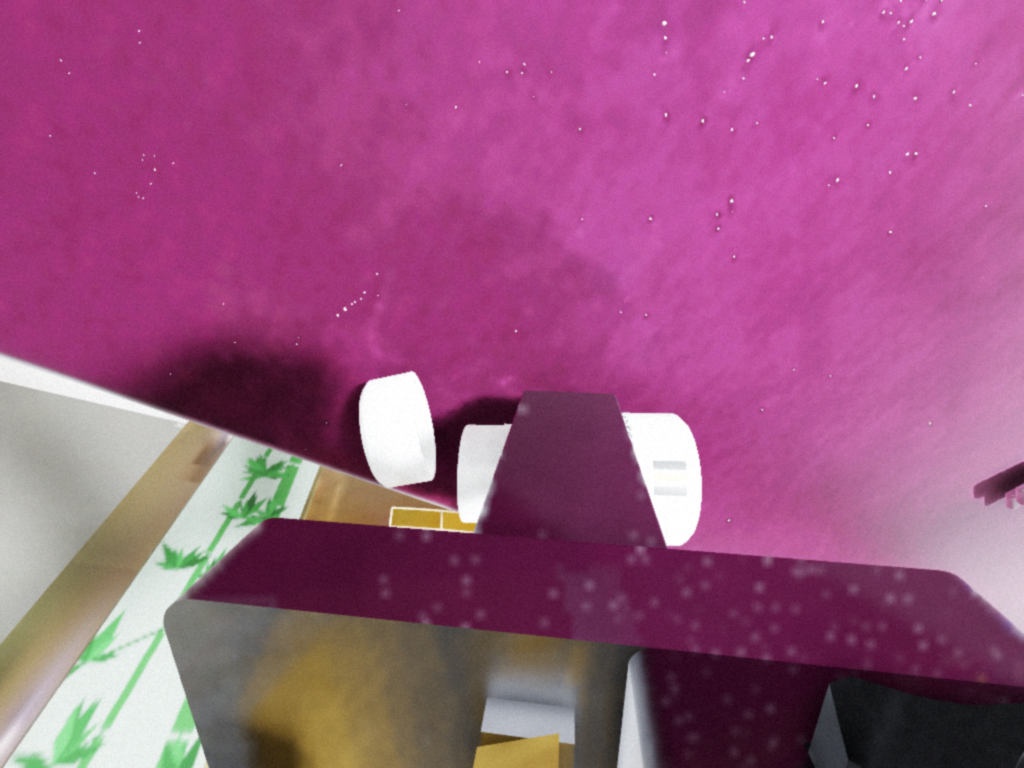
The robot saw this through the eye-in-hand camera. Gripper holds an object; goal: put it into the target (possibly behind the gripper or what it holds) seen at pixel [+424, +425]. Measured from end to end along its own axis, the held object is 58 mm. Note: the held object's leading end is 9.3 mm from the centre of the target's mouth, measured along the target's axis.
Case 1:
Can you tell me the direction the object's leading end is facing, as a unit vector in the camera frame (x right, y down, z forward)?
[-1.00, -0.01, 0.05]

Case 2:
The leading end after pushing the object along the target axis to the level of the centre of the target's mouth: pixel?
(431,479)

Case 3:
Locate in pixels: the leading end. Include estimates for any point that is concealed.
(465,472)

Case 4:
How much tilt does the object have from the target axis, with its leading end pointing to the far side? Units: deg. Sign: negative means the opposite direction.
3.6

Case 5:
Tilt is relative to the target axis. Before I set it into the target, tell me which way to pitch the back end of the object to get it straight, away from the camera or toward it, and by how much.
Away from the camera by 3.6°

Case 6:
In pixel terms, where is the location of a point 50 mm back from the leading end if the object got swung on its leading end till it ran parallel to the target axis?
(643,437)

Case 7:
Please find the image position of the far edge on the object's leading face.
(471,469)

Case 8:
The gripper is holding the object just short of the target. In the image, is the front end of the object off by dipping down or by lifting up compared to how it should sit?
up

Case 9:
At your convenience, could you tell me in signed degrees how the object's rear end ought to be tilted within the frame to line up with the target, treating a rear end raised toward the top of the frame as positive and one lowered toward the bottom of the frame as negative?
+12.0°

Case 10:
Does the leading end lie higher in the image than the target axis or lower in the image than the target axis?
Lower

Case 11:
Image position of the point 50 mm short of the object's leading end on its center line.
(651,477)
